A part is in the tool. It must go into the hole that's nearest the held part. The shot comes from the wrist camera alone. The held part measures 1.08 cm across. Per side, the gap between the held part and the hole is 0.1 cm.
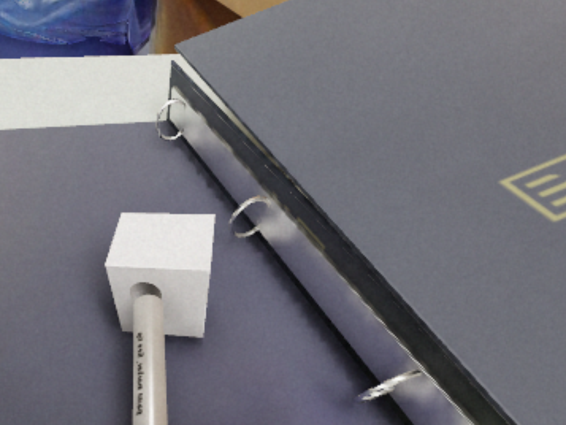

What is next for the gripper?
Tilt the part's back end 10.1 degrees left and 3.1 degrees to the near side, pivoting on its leading end. Shift the part 1.7 mm left and 2.2 mm to the far side. Then push it straight in.
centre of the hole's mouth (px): (145, 294)
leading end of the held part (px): (148, 302)
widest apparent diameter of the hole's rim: 33 px
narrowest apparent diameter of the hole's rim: 23 px
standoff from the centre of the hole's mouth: 5.5 mm
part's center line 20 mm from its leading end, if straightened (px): (139, 346)
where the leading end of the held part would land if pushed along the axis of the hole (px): (150, 291)
